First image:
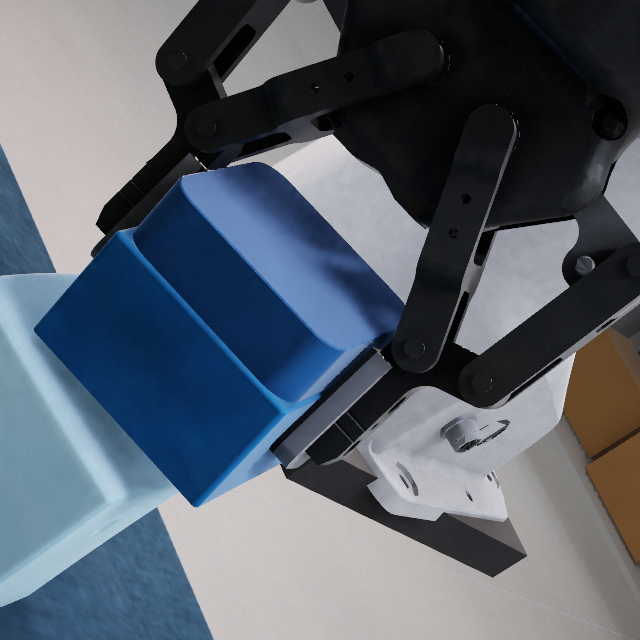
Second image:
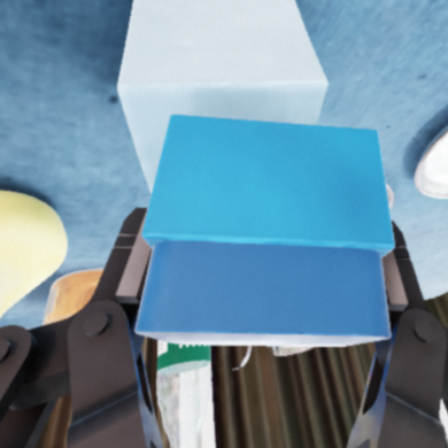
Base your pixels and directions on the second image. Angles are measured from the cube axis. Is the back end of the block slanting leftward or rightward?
It slants leftward.
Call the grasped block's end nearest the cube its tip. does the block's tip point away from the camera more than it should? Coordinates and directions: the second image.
no
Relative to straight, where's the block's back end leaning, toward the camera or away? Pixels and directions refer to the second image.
It's leaning away from the camera.
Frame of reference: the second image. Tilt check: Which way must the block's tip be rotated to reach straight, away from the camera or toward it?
The tip must be rotated 7° away from the camera.
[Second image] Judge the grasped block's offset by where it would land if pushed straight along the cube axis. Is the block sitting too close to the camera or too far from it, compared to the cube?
Too close
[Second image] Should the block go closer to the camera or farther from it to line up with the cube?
Farther
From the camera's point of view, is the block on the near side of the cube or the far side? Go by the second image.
The near side.
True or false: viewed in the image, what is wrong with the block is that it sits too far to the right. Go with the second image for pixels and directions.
True
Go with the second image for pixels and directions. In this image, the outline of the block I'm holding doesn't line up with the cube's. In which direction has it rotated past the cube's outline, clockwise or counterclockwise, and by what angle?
Counterclockwise, 2°.
